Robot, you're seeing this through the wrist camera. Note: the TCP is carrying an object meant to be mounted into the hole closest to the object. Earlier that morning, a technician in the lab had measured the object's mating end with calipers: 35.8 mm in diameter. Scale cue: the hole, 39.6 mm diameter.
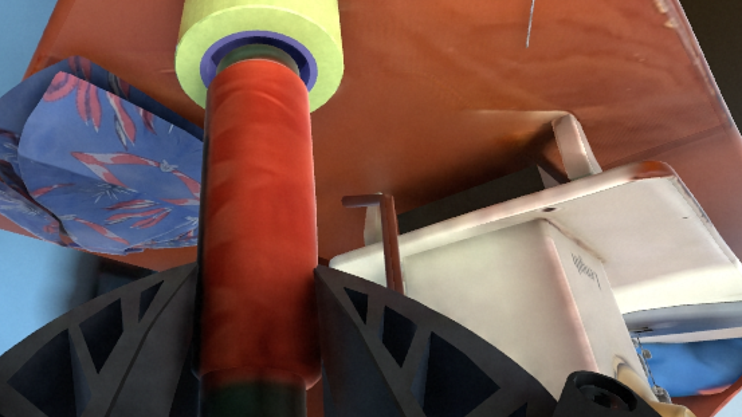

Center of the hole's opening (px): [258, 74]
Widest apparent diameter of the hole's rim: 103 px
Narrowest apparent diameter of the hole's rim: 70 px
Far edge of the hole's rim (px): [257, 107]
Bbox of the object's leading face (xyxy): [215, 43, 299, 108]
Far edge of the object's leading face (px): [256, 109]
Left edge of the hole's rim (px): [207, 72]
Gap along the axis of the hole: 4 mm
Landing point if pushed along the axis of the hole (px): [257, 70]
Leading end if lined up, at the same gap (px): [258, 82]
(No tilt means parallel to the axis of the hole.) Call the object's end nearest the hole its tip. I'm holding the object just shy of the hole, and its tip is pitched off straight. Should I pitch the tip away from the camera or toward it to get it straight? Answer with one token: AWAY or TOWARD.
TOWARD
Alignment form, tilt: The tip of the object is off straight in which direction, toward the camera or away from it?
The tip is off straight by 7° away from the camera.
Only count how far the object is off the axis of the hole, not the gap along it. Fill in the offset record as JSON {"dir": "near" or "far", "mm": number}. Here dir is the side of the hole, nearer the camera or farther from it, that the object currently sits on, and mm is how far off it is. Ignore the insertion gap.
{"dir": "near", "mm": 2}
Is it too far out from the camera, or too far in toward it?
Too far in toward the camera, 2 mm.
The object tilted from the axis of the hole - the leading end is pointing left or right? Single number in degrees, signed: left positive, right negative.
1
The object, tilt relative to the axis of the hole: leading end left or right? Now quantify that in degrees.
Left, 1 degree
